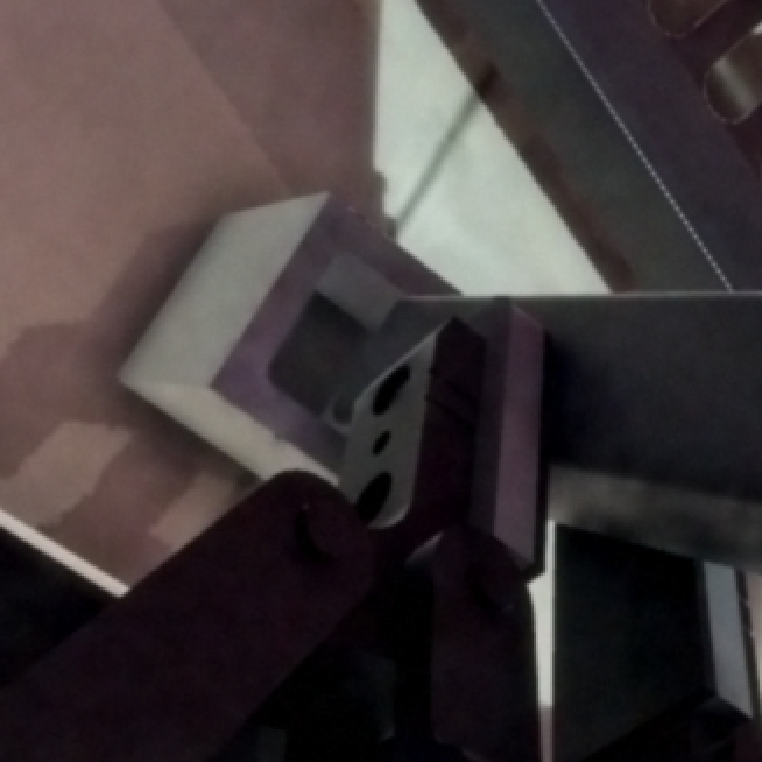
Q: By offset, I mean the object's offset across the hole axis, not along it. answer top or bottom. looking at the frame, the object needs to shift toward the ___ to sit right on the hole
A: top

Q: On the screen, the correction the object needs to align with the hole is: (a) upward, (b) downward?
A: (a) upward

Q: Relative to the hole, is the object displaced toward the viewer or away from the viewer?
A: Away from the viewer

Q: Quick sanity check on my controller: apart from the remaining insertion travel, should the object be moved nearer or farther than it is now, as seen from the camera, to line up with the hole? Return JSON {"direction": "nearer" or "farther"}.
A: {"direction": "nearer"}
